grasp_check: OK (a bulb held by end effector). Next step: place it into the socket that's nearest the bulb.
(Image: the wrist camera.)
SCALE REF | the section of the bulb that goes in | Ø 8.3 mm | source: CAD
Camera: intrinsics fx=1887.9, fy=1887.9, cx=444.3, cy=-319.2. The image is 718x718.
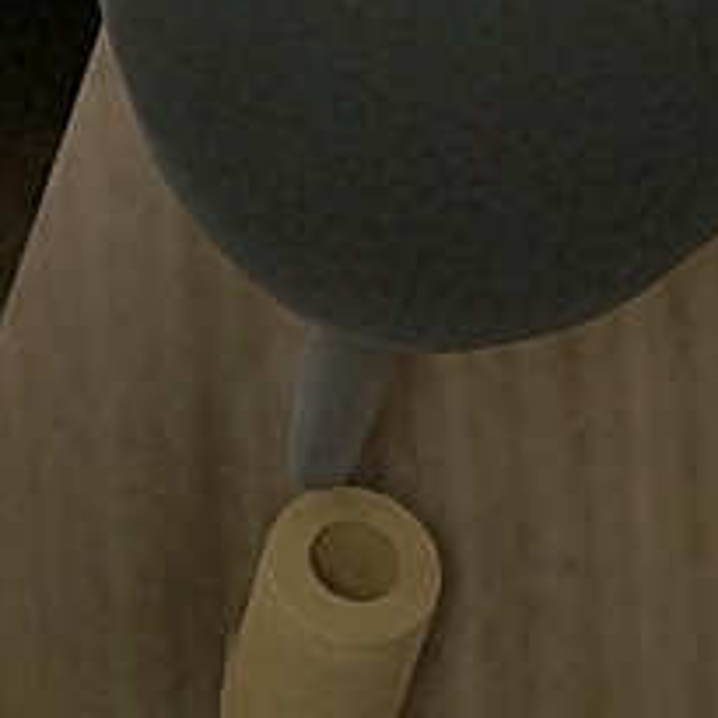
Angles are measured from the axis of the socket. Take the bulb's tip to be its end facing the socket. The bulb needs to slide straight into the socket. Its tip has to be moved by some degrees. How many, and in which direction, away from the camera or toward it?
16 degrees, toward the camera.
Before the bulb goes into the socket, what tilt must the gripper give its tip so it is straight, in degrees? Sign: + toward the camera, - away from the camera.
+16°
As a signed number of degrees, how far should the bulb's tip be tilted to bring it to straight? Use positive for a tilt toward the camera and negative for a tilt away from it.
+16°
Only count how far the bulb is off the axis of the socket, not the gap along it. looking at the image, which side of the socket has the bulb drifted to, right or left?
left
